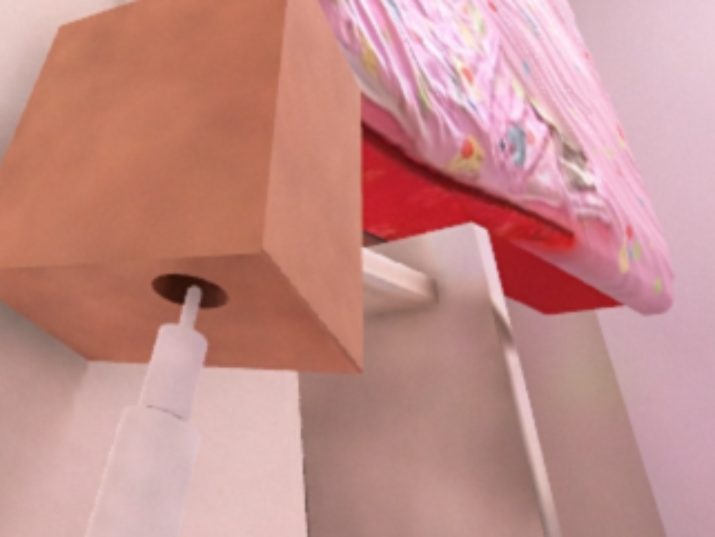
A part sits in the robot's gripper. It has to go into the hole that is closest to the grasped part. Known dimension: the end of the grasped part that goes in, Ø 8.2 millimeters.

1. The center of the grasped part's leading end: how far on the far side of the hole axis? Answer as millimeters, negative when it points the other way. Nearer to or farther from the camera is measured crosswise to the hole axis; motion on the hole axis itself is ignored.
-4.9
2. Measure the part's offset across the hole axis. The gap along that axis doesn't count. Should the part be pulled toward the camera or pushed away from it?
pushed
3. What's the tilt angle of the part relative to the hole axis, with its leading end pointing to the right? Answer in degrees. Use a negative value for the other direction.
+5
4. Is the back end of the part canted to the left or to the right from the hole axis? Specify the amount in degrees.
5 degrees left
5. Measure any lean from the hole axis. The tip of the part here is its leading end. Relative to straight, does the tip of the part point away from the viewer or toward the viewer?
away
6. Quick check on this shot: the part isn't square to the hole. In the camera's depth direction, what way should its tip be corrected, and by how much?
Toward the camera, 5°
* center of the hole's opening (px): (189, 292)
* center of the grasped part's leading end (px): (196, 287)
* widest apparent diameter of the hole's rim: 78 px
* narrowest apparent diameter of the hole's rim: 31 px
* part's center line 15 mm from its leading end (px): (162, 416)
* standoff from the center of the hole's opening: 1.3 mm
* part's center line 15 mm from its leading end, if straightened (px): (173, 422)
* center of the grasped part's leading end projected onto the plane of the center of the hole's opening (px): (197, 277)
